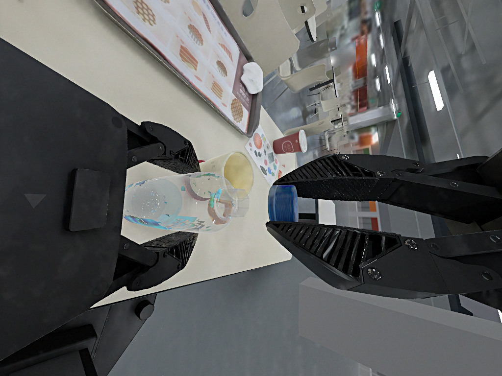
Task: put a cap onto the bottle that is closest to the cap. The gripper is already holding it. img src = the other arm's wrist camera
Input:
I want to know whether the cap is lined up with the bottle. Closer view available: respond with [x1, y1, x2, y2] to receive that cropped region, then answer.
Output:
[210, 150, 320, 260]
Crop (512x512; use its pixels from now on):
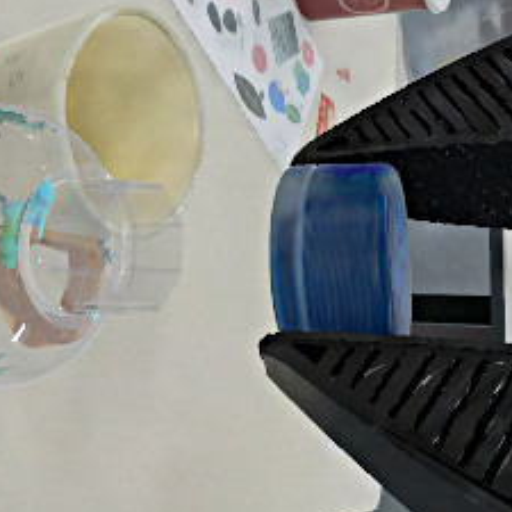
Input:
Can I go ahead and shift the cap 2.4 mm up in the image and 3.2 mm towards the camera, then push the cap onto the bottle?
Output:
No. Swing the cap's rear end 12.5 degrees towards the camera, pivoting on its leading end. Then make that move, and slide it straight on.
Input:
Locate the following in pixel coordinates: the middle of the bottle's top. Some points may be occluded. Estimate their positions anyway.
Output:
(144, 246)
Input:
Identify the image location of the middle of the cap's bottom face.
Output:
(295, 262)
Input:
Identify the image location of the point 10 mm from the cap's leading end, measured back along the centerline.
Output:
(358, 261)
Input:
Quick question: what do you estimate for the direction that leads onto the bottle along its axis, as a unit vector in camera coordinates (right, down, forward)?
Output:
[-0.82, 0.05, 0.58]
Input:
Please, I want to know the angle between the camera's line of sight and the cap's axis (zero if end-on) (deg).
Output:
75.5
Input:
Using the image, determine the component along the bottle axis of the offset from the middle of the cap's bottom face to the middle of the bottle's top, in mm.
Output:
29.1
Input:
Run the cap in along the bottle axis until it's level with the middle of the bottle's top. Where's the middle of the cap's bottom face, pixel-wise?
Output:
(155, 259)
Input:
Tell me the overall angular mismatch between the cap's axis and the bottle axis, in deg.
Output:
12.6
